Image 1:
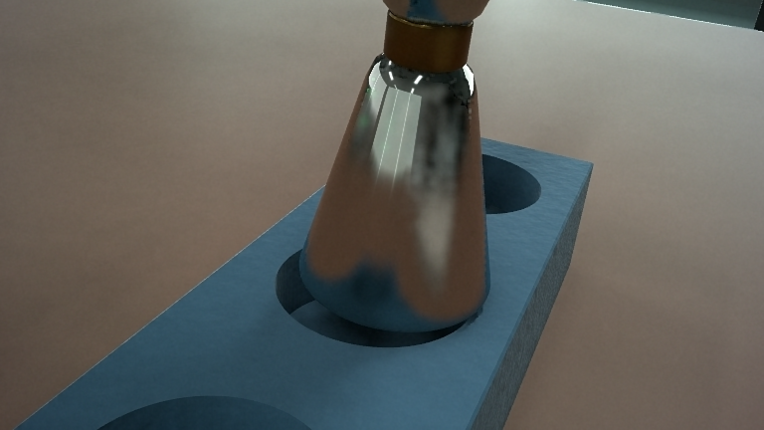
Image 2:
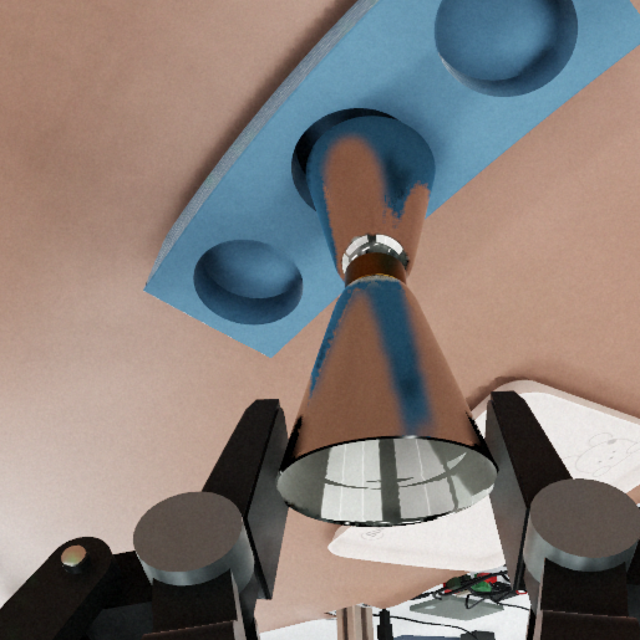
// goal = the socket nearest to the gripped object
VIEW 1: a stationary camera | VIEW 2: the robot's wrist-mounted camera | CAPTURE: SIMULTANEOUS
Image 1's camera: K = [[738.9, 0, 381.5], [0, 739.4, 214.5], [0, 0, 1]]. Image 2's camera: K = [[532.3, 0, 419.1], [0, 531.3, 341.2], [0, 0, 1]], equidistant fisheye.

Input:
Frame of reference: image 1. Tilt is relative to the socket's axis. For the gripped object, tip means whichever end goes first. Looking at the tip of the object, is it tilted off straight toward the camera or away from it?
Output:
Away
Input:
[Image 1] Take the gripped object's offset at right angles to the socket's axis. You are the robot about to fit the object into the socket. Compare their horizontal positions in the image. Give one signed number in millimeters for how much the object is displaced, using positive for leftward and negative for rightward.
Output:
-4 mm
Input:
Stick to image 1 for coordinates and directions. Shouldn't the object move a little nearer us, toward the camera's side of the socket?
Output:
Yes
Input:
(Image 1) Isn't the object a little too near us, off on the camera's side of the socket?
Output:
No
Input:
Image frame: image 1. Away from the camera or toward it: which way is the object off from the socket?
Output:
away
